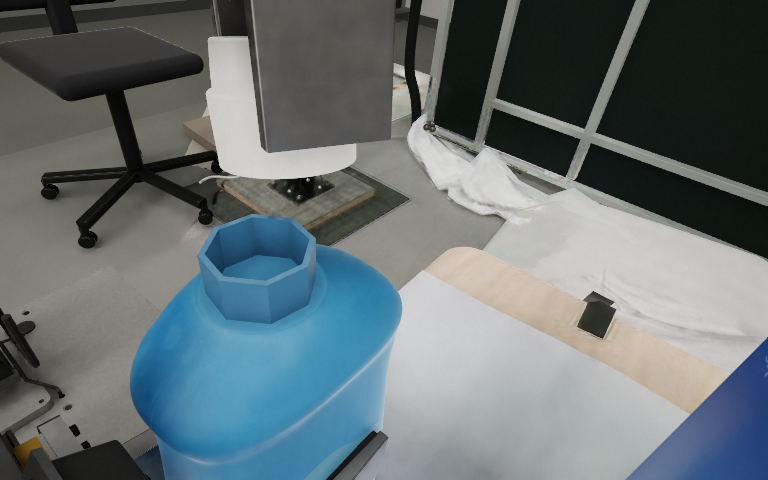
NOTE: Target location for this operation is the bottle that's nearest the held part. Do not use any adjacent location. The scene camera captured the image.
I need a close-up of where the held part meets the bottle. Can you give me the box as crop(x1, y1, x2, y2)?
crop(130, 50, 400, 320)
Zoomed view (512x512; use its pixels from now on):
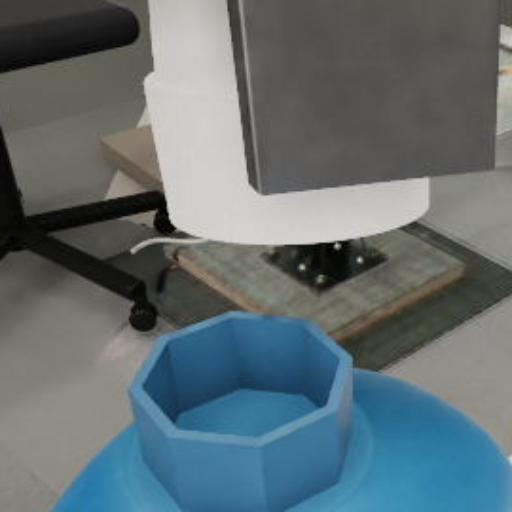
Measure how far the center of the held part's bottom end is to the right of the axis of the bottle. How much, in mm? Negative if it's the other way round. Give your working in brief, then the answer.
Bottom at x=302, y=205, bottle at x=244, y=372
Gap along the axis ≈ 15.8 mm
Pushed straight on, it lands at x=306, y=309
Its miss has a component of 66.1 px right
Scale that way ≈ 7.96 px/mm
Offset = 66.1 / 7.96 = 8.3 mm
Answer: 8.3
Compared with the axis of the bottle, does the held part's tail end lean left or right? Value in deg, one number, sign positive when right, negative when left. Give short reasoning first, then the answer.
Bottom at x=302, y=205
10 mm back along its center line: x=295, y=123
If it were straight, that would be at x=299, y=129
The difference has a component of 3.4 px left
At about 8.64 px/mm, that's 3.4 / 8.64 = 0.4 mm
Its tail end leans asin(0.4 / 10) = 2° that way, so its bottom points right
Answer: -2
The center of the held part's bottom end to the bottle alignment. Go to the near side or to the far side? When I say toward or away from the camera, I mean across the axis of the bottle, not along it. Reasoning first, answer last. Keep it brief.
Bottom at x=302, y=205, bottle at x=244, y=372
Gap along the axis ≈ 15.8 mm
Pushed straight on, it lands at x=306, y=309
Its miss has a component of 58.2 px to the far side
Scale that way ≈ 4.65 px/mm
Offset = 58.2 / 4.65 = 12.5 mm
Answer: Near side
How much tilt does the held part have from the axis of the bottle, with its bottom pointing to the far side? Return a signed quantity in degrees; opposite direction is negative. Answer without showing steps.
-13
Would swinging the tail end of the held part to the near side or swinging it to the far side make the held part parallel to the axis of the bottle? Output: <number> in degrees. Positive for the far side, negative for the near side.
-13
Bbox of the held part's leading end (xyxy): [169, 175, 429, 244]
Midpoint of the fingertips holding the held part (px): x=319, y=134
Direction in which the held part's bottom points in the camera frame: [0.00, 0.90, 0.43]
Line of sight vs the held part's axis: 75 degrees
